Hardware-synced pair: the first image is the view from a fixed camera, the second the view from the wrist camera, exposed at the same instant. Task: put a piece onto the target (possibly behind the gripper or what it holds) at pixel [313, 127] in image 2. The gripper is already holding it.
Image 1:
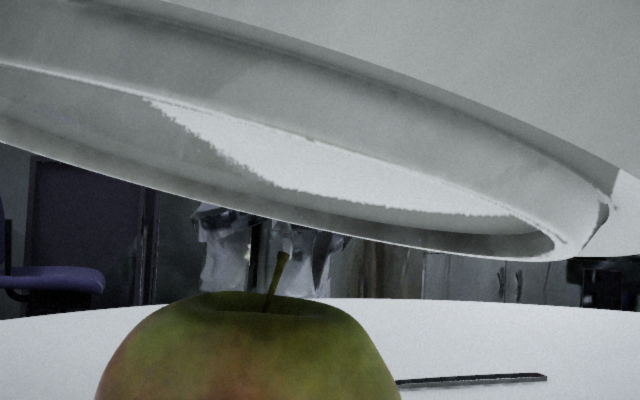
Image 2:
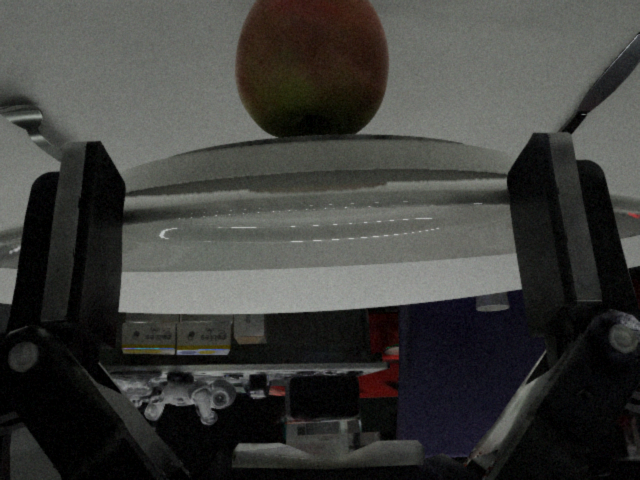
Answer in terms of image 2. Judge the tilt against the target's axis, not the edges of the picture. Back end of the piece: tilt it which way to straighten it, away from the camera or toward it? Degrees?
Toward the camera, 11.4°
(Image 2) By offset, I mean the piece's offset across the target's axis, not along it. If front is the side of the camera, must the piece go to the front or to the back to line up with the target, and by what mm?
To the back, 7.4 mm.
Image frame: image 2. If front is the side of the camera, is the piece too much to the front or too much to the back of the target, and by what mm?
Too much to the front, 7.4 mm.
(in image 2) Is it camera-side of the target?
Yes.
